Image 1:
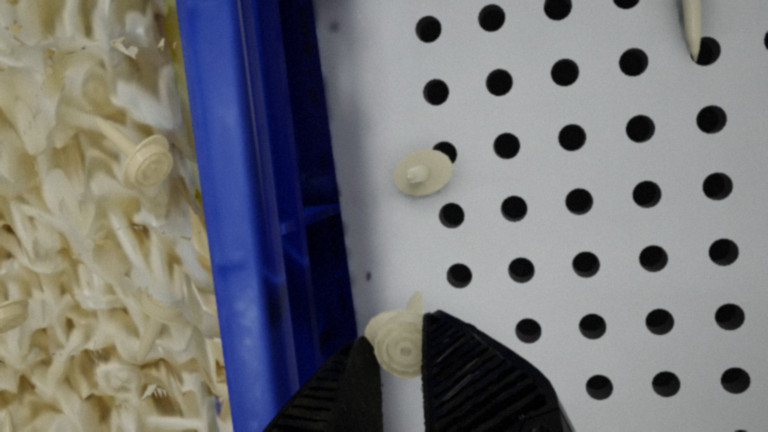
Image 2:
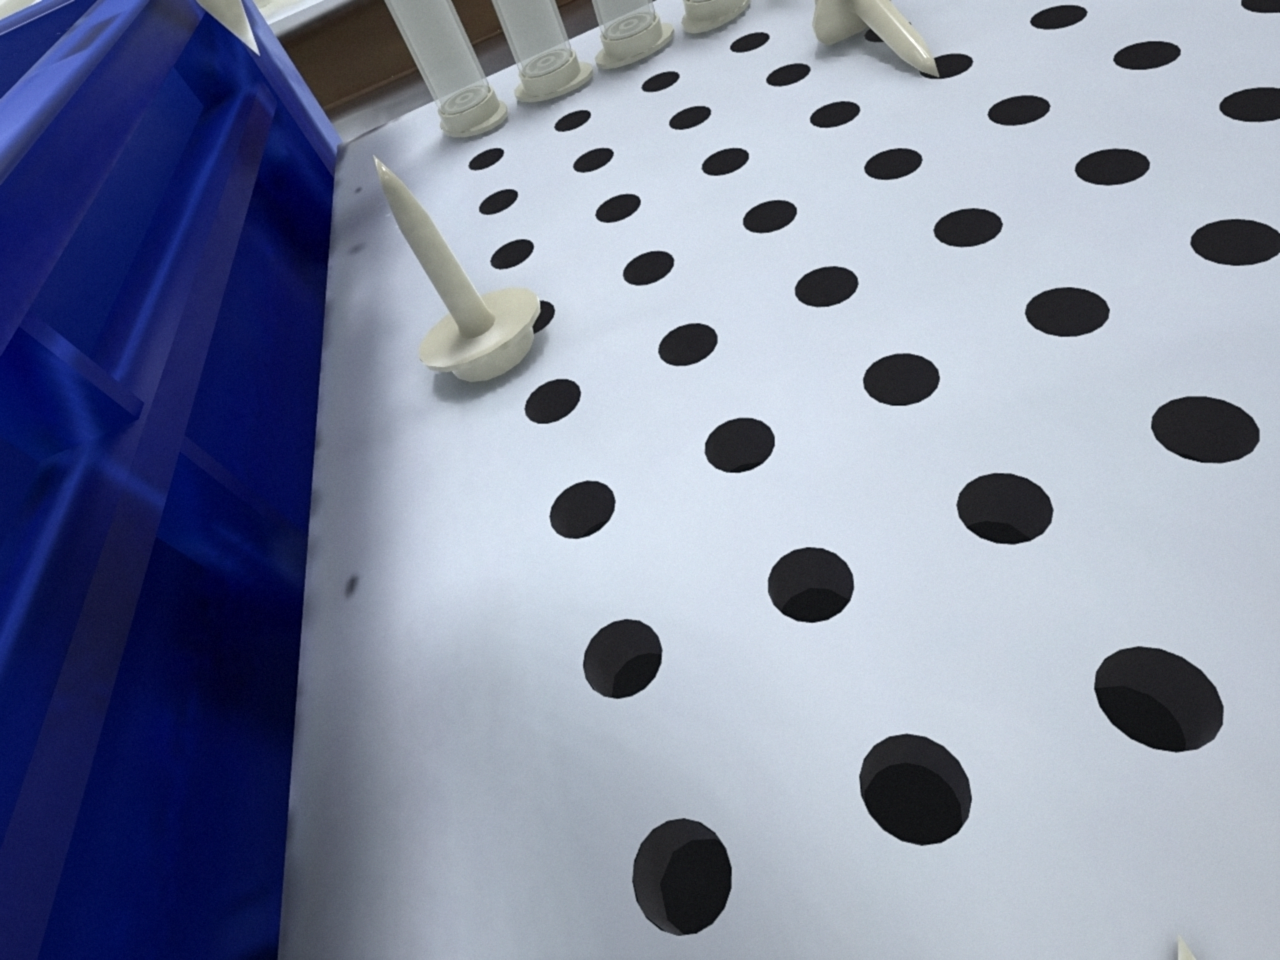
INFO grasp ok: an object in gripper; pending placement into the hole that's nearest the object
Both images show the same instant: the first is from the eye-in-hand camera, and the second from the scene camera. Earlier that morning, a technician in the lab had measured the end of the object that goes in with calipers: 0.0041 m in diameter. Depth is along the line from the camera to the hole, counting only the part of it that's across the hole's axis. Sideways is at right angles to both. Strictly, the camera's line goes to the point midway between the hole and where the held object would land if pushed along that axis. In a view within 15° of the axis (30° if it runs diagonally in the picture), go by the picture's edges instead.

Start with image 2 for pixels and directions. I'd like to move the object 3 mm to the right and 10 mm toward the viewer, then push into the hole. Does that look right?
No. Swing the object's tail end 12.8 deg away from the viewer, pivoting on its leading end. Then make that move, and guide it straight in.
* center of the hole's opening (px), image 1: [459, 275]
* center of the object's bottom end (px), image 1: [419, 288]
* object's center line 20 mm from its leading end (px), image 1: [413, 318]
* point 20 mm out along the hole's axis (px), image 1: [453, 286]
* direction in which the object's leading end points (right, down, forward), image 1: [0.14, -0.32, 0.94]
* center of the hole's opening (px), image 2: [582, 508]
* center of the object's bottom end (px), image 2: [260, 56]
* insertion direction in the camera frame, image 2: [0.28, 0.58, 0.76]
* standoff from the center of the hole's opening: 62 mm
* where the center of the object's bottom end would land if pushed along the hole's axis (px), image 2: [541, 477]
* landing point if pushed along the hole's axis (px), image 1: [444, 255]

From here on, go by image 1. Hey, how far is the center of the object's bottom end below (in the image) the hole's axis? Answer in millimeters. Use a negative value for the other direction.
-8

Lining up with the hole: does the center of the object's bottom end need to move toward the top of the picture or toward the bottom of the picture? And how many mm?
8 mm down
